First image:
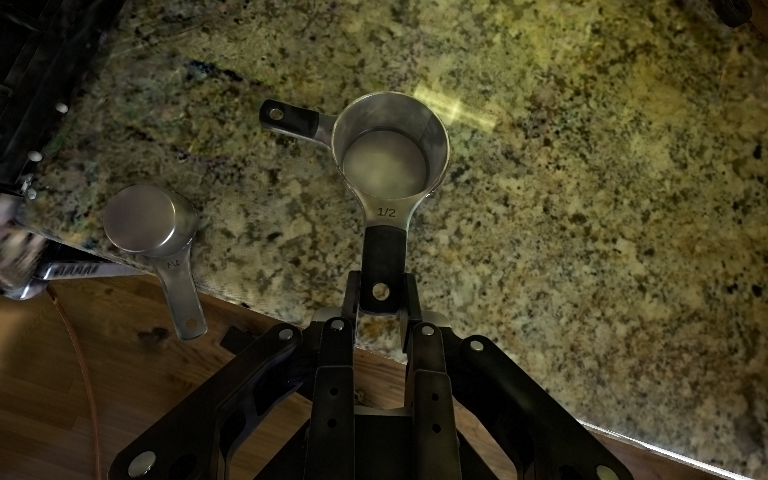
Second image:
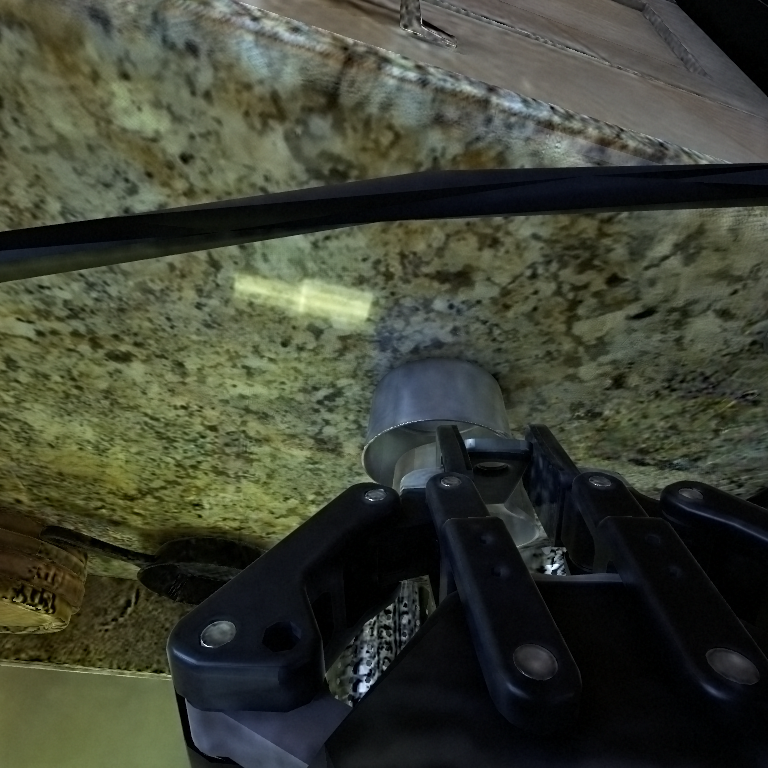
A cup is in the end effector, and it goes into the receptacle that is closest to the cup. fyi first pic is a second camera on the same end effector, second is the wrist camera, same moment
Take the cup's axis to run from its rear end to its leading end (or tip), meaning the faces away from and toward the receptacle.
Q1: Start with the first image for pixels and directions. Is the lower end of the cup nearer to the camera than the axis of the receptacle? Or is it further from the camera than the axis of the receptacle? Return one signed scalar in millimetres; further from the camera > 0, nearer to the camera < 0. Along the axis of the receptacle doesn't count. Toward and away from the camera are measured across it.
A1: -22.8
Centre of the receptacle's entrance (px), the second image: (438, 463)
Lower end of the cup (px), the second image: (458, 466)
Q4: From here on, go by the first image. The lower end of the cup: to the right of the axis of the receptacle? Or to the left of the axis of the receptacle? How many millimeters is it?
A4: Left, 3.5 mm
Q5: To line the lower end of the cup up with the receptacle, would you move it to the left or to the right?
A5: Right
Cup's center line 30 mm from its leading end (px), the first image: (390, 147)
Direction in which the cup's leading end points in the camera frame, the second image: [0.05, -0.84, 0.54]
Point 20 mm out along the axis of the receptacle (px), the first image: (400, 137)
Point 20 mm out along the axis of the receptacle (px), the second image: (439, 496)
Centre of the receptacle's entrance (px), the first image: (396, 148)
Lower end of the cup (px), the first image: (385, 168)
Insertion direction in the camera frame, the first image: [-0.09, 0.08, 0.99]
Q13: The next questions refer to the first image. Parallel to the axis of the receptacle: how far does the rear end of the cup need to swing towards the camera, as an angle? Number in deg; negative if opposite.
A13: +6
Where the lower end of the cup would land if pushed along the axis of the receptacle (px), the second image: (457, 443)
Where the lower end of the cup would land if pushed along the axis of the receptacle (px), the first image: (383, 174)
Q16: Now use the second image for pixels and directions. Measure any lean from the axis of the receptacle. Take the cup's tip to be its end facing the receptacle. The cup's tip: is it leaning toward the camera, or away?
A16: toward
